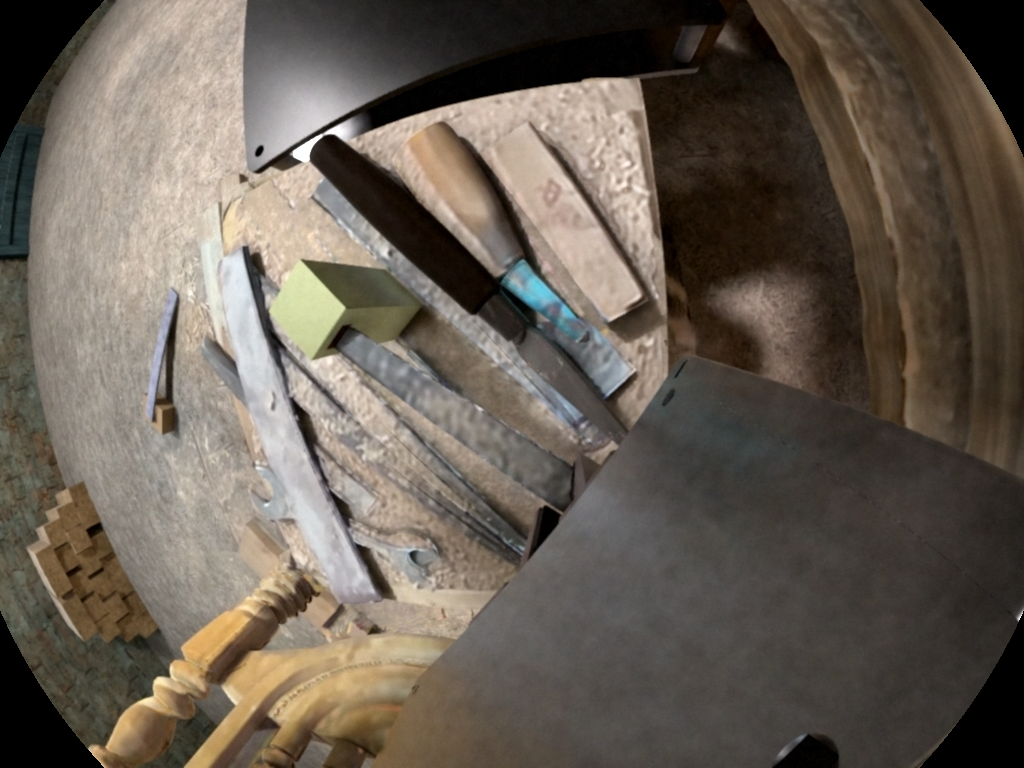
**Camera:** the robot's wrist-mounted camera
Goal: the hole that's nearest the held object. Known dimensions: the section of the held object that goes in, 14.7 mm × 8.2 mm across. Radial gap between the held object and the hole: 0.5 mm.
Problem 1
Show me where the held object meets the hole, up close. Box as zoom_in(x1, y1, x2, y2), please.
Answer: zoom_in(280, 310, 420, 450)
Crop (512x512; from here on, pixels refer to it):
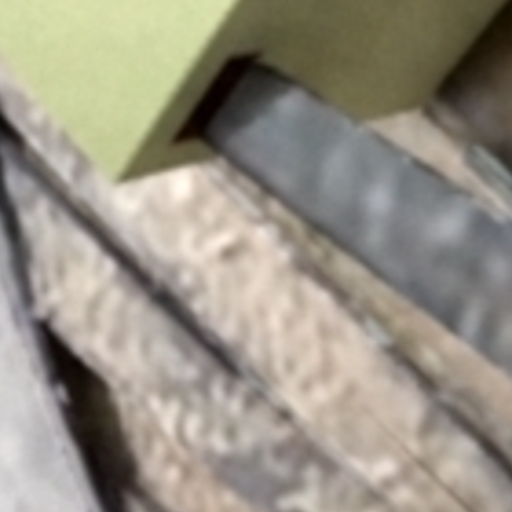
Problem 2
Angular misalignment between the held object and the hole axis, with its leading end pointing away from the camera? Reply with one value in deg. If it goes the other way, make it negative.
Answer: 7.3
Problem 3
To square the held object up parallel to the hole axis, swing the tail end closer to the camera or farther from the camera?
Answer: farther
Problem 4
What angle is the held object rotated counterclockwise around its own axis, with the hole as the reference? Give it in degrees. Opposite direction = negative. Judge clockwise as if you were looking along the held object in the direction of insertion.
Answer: -14.4
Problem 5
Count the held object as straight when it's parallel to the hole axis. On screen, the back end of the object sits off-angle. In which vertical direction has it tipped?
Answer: Up
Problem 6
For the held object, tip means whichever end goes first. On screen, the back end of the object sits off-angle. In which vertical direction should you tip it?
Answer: Down
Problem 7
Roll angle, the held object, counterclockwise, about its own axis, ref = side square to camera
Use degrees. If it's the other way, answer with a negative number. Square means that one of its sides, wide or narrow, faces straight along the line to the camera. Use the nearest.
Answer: 8.5
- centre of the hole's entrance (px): (216, 98)
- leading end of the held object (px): (234, 100)
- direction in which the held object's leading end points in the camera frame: [-0.84, -0.54, 0.05]
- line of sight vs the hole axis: 68.6 degrees
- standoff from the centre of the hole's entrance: 2.3 mm
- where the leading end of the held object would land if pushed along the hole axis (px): (223, 89)
